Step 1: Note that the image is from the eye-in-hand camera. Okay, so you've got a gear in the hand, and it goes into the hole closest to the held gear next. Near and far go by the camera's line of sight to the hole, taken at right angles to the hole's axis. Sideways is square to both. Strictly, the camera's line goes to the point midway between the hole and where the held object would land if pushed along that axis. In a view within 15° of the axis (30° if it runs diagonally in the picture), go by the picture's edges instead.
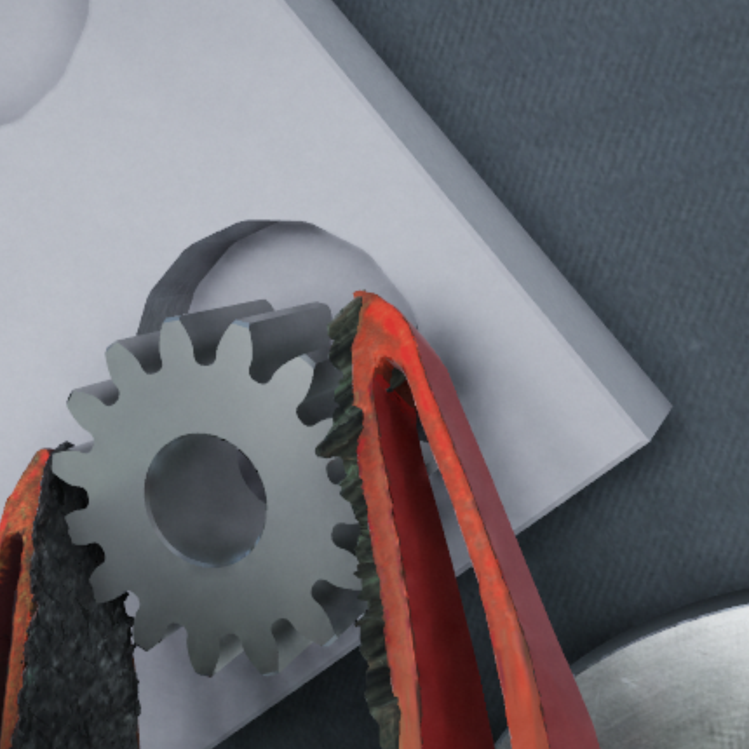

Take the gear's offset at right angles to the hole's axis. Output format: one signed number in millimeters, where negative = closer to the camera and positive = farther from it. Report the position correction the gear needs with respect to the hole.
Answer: 2

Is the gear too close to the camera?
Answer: Yes.

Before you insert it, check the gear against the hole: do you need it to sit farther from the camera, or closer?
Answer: Farther

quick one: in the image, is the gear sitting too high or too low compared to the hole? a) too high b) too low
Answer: b

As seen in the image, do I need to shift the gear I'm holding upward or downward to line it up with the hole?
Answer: upward

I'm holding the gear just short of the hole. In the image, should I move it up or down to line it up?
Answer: up
